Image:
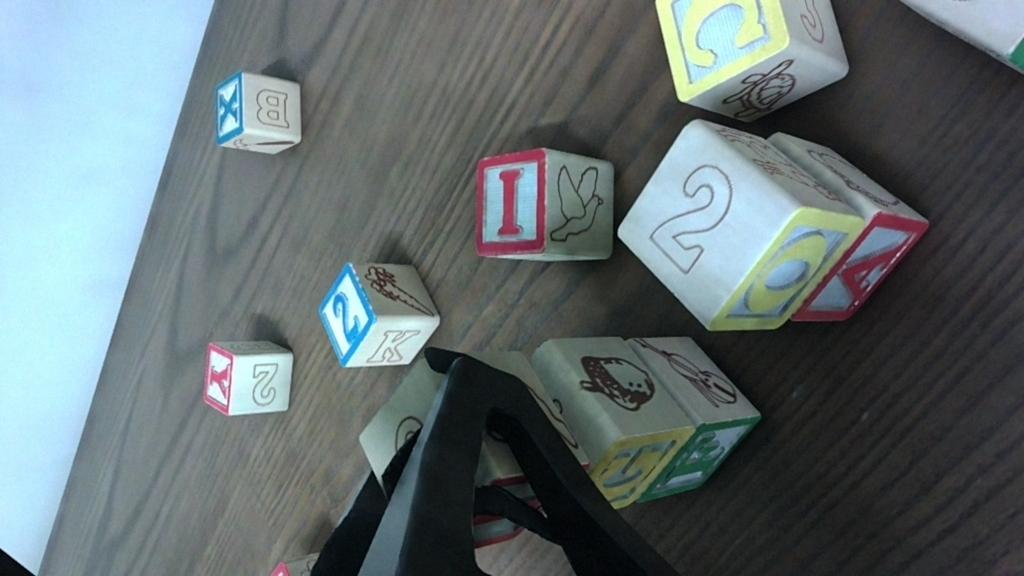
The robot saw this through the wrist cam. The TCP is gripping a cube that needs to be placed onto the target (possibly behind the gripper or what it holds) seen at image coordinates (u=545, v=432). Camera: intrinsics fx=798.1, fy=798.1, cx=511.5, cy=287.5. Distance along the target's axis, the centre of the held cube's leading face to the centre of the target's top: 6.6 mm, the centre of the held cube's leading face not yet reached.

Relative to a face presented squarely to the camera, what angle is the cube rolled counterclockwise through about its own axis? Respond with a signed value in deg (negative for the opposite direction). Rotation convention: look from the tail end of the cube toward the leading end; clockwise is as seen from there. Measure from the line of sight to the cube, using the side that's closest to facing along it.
30

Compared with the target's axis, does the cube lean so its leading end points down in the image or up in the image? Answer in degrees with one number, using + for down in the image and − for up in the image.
1

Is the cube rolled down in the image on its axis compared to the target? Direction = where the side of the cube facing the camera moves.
yes

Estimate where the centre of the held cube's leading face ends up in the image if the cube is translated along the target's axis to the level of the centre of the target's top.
(541,441)

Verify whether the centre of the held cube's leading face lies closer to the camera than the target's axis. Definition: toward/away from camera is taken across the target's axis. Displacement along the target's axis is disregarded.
no

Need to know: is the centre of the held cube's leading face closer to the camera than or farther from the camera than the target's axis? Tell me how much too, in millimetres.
farther, 1.7 mm

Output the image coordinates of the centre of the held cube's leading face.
(520,444)

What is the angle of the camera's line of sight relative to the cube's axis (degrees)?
43°

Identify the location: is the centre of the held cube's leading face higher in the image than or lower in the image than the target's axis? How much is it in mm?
lower, 2.0 mm

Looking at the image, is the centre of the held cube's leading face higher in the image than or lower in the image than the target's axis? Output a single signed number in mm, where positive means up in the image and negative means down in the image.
-2.0

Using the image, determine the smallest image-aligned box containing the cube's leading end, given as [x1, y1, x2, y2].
[456, 351, 595, 538]

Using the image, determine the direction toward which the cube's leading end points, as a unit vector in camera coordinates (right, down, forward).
[0.68, 0.05, 0.73]

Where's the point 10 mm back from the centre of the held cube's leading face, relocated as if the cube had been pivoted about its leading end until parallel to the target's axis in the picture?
(487,450)

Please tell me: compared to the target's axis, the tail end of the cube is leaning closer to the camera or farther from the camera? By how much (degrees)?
closer, 4°

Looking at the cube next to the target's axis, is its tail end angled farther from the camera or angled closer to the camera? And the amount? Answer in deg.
closer, 4°
